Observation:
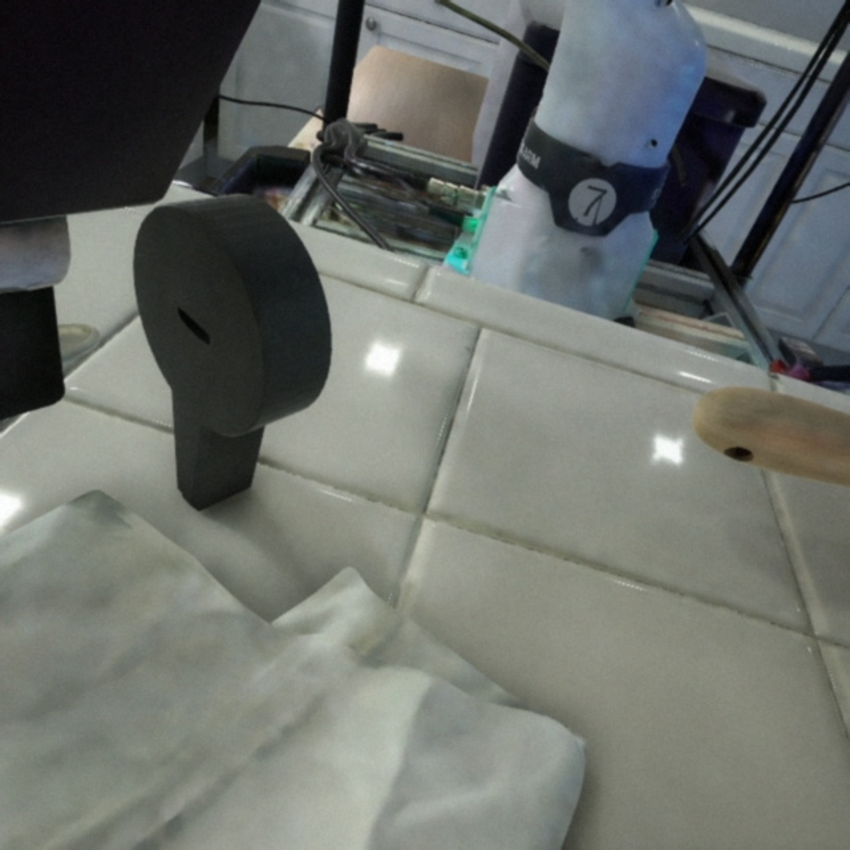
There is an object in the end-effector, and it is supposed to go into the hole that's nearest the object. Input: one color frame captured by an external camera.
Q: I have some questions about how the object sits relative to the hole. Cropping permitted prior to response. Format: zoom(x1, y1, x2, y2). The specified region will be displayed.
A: zoom(20, 200, 230, 410)
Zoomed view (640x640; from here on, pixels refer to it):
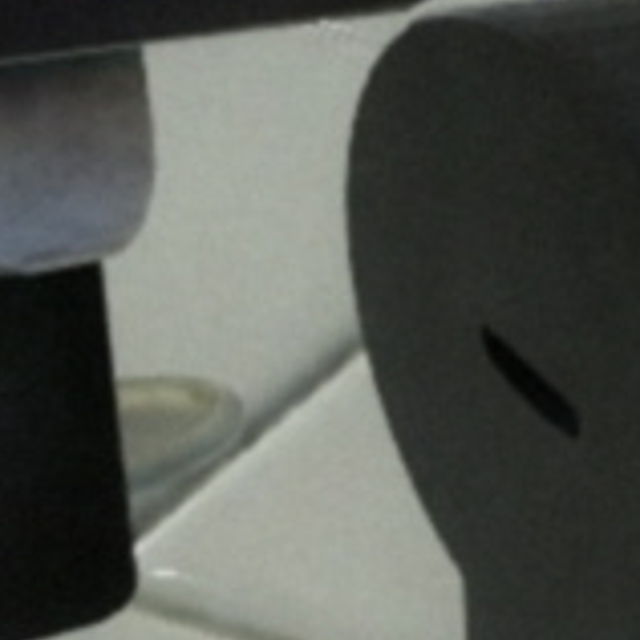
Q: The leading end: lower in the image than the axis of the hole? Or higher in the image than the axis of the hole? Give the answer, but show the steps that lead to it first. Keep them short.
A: Leading end at [240, 405], hole at [529, 384]
Gap along the axis ≈ 19.1 mm
Pushed straight in, it lands at [531, 333]
Its miss has a component of 49.2 px up in the image
Scale that way ≈ 15.74 px/mm
Offset = 49.2 / 15.74 = 3.1 mm
So: higher
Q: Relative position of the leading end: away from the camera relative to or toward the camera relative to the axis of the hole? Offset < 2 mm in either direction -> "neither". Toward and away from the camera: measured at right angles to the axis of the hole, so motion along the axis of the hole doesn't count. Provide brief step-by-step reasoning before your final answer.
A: Leading end at [240, 405], hole at [529, 384]
Gap along the axis ≈ 19.1 mm
Pushed straight in, it lands at [531, 333]
Its miss has a component of 18.3 px toward the camera
Scale that way ≈ 7.2 px/mm
Offset = 18.3 / 7.2 = 2.5 mm
So: toward
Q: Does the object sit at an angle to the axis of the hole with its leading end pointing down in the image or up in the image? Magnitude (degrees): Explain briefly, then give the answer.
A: Leading end at [240, 405]
10 mm back along its center line: [61, 451]
If it were straight, that would be at [61, 449]
The difference has a component of 2.1 px down in the image
At about 18.67 px/mm, that's 2.1 / 18.67 = 0.1 mm
Its tail end leans asin(0.1 / 10) = 1° that way, so its leading end points up in the image
So: up, 1°
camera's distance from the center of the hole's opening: 14.6 cm
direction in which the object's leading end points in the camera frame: [0.69, -0.35, 0.64]
